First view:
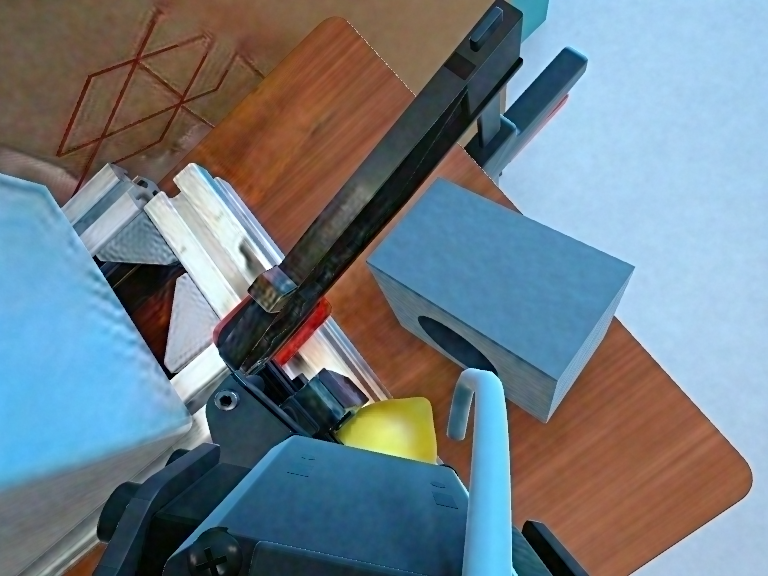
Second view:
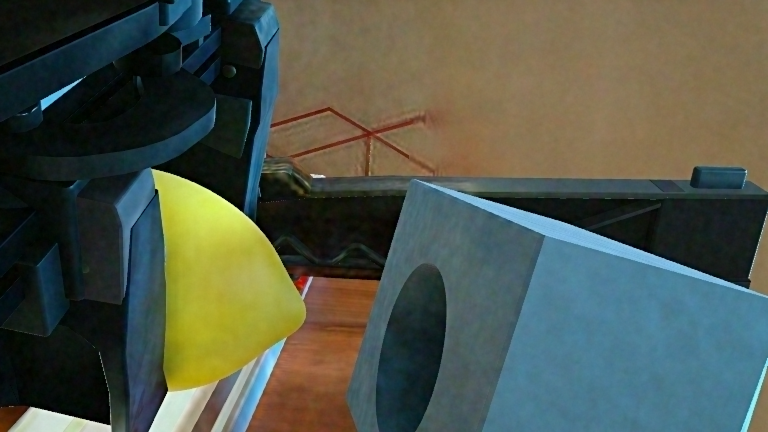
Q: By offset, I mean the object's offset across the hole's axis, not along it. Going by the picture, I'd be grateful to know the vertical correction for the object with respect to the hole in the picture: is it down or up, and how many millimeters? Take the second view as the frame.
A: Down, 2.4 mm
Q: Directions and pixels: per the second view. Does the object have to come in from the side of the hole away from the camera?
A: No
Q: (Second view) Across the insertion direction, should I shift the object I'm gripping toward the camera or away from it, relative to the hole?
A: I should shift it away from the camera.
